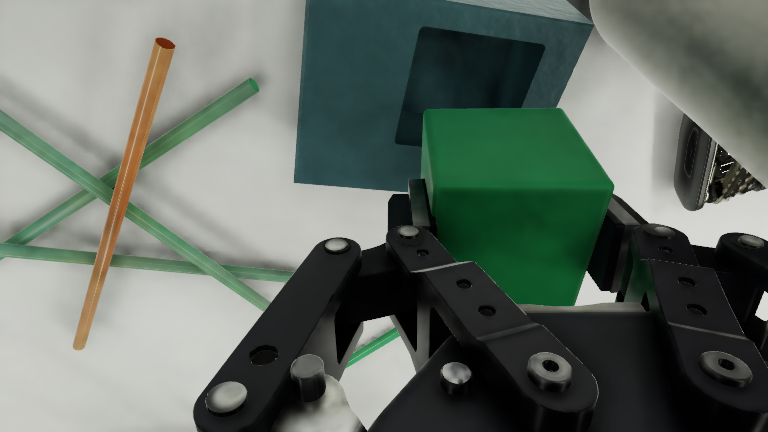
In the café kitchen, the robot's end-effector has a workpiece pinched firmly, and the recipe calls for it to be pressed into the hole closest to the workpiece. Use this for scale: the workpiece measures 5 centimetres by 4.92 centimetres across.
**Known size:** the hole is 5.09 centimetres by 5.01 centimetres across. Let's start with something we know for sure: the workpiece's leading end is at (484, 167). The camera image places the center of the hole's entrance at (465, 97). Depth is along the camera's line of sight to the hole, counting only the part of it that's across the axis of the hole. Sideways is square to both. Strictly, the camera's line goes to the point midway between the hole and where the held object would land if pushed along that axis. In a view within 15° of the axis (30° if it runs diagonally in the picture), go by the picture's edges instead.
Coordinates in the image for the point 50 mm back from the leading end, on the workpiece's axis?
(511, 254)
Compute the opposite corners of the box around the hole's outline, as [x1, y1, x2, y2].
[393, 25, 546, 155]
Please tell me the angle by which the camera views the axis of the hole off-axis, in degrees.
31.3 deg
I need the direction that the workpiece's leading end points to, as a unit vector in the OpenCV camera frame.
[0.01, -0.61, 0.79]
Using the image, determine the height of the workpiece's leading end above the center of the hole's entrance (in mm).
28 mm
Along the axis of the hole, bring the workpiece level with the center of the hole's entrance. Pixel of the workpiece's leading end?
(468, 128)
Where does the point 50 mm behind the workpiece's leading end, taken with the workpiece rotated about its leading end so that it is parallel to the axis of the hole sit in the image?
(525, 263)
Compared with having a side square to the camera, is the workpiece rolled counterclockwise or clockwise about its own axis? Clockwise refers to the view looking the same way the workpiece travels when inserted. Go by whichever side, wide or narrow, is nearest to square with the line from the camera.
clockwise
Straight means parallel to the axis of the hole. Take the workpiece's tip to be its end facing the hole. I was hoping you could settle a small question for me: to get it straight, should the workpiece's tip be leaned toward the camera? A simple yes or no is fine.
Yes
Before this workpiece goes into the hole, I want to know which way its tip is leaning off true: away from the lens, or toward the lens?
Away from the lens
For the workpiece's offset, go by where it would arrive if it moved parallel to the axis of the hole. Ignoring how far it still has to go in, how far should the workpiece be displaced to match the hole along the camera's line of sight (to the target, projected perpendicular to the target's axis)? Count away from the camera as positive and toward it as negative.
-15 mm
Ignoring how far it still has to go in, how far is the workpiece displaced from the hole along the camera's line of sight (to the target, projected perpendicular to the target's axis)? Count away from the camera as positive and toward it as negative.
+15 mm
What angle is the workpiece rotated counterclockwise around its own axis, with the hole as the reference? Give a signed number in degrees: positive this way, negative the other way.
10.8
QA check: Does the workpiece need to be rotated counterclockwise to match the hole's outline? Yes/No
No
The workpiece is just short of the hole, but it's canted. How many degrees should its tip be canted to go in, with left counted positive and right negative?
+3.0°
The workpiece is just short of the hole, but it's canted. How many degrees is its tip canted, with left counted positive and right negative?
-3.0°
